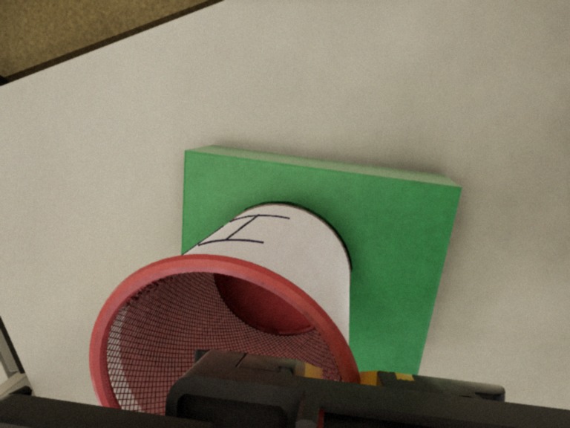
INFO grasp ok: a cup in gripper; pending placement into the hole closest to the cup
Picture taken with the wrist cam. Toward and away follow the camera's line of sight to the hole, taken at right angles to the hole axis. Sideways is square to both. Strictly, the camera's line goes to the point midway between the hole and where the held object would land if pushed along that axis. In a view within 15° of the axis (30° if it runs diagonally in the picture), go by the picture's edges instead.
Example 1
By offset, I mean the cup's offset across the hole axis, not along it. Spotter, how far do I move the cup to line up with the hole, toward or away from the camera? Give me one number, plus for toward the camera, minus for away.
-4.1 mm
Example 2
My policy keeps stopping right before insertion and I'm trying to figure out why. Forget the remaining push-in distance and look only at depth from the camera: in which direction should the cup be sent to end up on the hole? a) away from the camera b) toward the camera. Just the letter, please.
a
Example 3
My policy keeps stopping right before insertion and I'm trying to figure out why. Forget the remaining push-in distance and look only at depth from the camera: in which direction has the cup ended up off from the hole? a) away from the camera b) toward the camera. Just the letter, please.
b
